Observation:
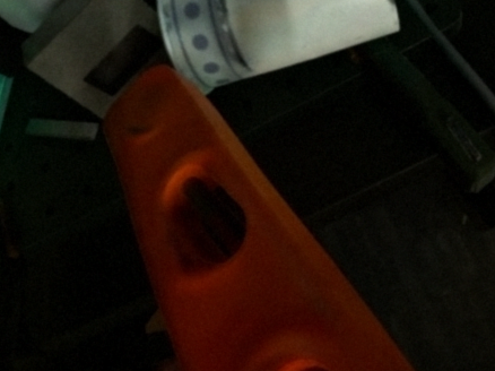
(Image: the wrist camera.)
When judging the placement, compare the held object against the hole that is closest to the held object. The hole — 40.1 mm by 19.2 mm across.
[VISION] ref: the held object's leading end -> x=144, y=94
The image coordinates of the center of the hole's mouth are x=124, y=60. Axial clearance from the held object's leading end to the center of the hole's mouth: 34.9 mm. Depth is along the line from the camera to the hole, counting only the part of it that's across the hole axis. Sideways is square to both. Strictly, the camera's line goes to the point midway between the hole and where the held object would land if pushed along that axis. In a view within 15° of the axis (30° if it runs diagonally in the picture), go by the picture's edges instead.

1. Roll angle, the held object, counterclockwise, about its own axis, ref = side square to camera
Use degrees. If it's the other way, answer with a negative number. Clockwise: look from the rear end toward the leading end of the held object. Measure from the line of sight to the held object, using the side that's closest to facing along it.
18.6
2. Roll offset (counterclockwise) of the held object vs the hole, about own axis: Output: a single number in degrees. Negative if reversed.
-1.5
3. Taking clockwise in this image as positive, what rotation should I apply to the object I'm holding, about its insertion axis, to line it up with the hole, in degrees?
-1.5°
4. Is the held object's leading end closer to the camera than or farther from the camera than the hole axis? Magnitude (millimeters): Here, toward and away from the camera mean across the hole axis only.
Closer, 0.5 mm
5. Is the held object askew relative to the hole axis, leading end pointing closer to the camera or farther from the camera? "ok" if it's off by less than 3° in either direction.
ok
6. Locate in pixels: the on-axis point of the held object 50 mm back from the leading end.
x=183, y=170
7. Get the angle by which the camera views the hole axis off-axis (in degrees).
29.6°
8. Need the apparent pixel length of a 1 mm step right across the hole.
2.1
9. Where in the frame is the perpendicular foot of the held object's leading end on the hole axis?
x=143, y=95
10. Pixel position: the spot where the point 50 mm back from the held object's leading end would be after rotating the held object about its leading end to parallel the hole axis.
x=184, y=167
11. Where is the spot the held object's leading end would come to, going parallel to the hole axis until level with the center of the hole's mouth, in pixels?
x=124, y=59
